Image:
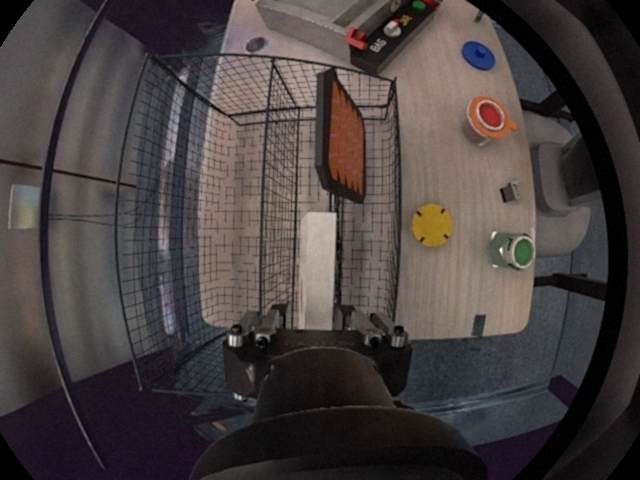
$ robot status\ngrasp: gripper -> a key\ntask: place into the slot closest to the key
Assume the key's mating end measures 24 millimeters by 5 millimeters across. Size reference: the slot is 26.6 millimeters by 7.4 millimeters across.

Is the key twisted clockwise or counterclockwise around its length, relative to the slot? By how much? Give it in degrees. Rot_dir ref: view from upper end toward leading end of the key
Unclear from this view: somewhere between 17° clockwise and 21° counterclockwise. I'd look again from closer, or from another side.
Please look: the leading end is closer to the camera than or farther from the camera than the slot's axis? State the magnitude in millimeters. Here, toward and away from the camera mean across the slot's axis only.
Unclear from this view: somewhere between 17.0 mm closer and 0.0 mm. I'd look again from closer, or from another side.
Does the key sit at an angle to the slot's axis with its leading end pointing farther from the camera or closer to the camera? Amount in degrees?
Hard to tell from this view: probably between 24° closer and 5° farther. A closer look or another angle would help.
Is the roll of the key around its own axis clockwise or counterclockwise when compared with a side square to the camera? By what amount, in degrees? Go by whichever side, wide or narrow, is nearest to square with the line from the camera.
Can't tell exactly from this view: probably between 31° clockwise and 8° counterclockwise. A closer look or another angle would help.
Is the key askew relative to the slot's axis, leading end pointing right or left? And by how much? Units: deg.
Unclear from this view: somewhere between 20° left and 9° right. A closer look or another angle would help.
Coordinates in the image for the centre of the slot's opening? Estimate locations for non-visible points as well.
(427, 3)
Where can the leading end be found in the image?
(434, 3)
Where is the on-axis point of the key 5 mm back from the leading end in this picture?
(435, 1)
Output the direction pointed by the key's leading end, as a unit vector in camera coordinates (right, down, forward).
[0.06, 0.01, 1.00]
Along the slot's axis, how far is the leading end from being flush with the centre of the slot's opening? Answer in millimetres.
Unclear at this size: about 0 to 27 mm. A closer look would help.
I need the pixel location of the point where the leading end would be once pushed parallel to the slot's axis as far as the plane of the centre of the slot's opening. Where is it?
(434, 5)
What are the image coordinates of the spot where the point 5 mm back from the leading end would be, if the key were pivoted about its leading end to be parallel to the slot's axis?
(435, 1)
